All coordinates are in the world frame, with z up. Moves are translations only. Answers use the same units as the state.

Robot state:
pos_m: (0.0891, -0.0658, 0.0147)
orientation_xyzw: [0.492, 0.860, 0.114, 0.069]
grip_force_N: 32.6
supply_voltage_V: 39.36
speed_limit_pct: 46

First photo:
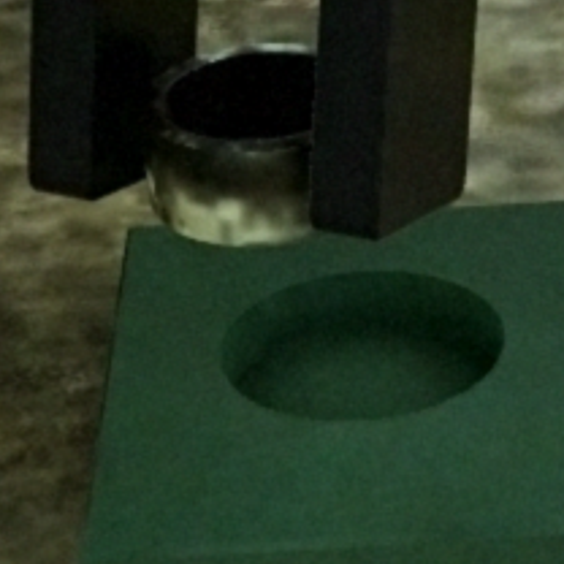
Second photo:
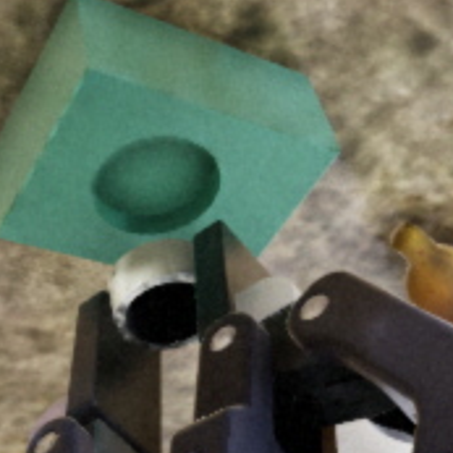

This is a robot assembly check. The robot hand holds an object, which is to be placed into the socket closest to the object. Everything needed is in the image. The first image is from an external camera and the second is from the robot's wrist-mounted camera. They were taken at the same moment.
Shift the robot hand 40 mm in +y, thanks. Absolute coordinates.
(0.0891, -0.0258, 0.0147)
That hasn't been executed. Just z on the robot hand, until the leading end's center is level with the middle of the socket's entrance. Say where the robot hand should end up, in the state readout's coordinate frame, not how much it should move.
(0.0891, -0.0658, -0.0053)
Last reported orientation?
[0.492, 0.860, 0.114, 0.069]
